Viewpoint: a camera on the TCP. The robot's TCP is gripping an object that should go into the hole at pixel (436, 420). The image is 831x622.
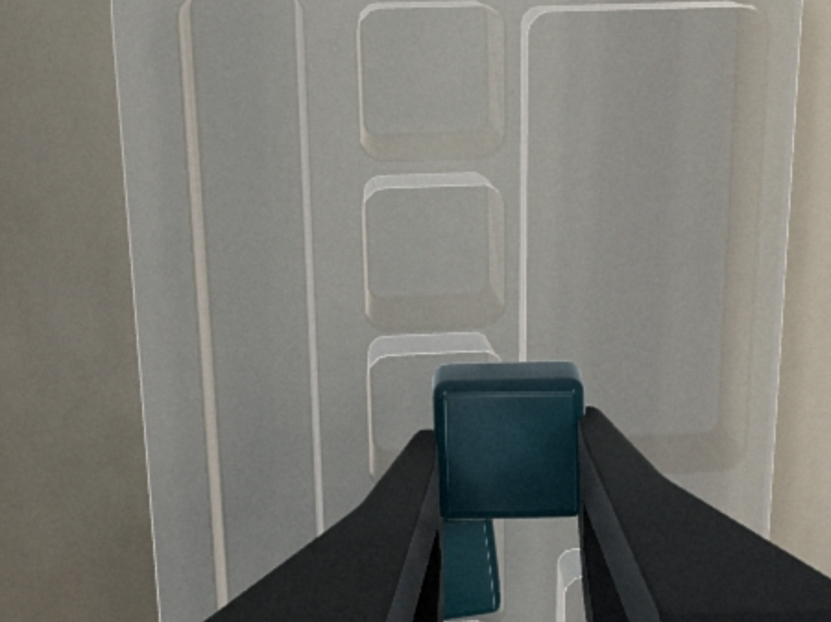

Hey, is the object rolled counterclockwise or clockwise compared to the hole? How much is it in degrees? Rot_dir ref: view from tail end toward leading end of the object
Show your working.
Across its leading end, its midline runs from [435, 427] to [579, 424]
Matched to the hole, that would run from [435, 426] to [579, 425]
So it's rolled about 1° counterclockwise
Final answer: 1° counterclockwise
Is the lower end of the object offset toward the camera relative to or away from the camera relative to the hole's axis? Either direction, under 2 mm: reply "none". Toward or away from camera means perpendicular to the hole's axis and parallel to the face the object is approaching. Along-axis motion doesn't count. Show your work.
Leading end at [507, 425], hole at [436, 420]
Gap along the axis ≈ 30.2 mm
Pushed straight in, it lands at [479, 348]
Its miss has a component of 56.7 px toward the camera
Scale that way ≈ 5.72 px/mm
Offset = 56.7 / 5.72 = 9.9 mm
Final answer: toward
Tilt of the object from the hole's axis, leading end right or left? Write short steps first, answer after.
Leading end at [507, 425]
10 mm back along its center line: [510, 455]
If it were straight, that would be at [518, 456]
The difference has a component of 7.9 px left
At about 7.46 px/mm, that's 7.9 / 7.46 = 1.1 mm
Its tail end leans asin(1.1 / 10) = 6° that way, so its leading end points right
Final answer: right
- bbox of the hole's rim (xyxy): [366, 351, 505, 489]
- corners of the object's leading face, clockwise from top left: [433, 360], [579, 356], [579, 489], [437, 492]
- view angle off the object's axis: 23°
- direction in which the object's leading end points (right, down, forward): [0.02, -0.29, 0.96]
